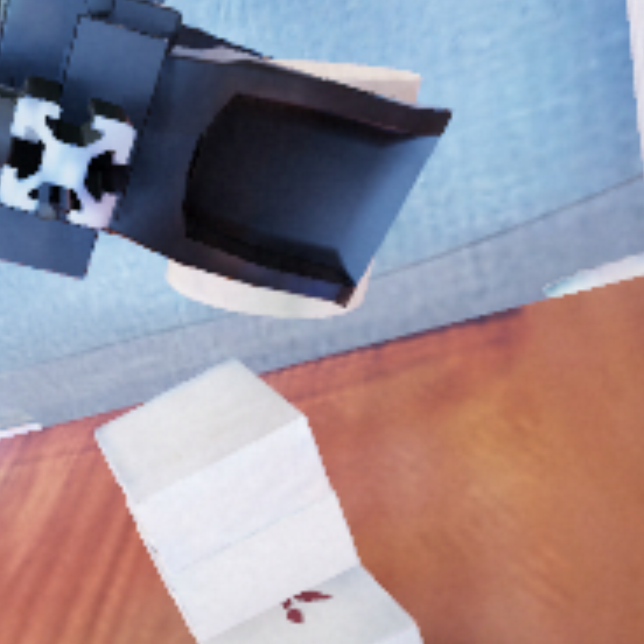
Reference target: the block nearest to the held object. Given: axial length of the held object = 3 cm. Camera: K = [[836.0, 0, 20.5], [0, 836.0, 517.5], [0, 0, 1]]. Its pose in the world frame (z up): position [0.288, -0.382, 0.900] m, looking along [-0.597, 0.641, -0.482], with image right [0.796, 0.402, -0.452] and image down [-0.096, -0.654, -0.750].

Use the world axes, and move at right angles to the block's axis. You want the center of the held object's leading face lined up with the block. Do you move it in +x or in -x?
-x
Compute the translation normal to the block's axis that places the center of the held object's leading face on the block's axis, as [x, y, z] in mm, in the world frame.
[-17.1, -7.4, 0.0]
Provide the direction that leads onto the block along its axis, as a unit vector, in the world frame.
[0.00, 0.00, -1.00]
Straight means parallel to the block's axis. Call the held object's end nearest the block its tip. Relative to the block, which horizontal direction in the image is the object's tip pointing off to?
Left
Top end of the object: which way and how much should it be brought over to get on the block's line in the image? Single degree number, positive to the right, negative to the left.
-29°
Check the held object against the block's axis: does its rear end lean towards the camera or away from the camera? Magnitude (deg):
Away, 2 degrees
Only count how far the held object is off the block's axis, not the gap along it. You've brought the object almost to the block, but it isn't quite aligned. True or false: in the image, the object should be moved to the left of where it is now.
True
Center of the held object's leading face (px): (262, 286)
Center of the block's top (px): (188, 424)
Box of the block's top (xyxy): [91, 354, 307, 505]
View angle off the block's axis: 62 degrees
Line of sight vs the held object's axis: 74 degrees
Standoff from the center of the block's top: 1.8 cm
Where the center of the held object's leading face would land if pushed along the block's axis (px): (295, 380)
